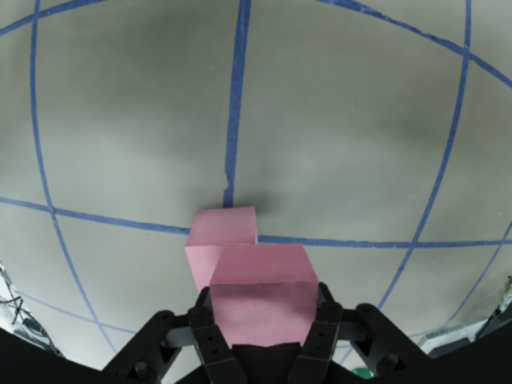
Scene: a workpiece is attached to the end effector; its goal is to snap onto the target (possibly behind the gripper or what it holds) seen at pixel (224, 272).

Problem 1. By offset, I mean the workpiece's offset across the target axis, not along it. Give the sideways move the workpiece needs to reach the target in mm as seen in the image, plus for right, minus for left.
-32.6 mm

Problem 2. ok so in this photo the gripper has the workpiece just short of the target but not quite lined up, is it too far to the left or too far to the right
too far to the right

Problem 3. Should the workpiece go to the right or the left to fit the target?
It should go to the left.

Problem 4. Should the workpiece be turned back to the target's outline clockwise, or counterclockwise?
counterclockwise

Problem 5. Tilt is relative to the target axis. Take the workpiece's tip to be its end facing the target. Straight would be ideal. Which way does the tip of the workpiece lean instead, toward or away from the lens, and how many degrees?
Away from the lens, 16°

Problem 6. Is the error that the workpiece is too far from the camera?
No

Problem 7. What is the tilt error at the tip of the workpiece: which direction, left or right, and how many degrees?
Right, 2°
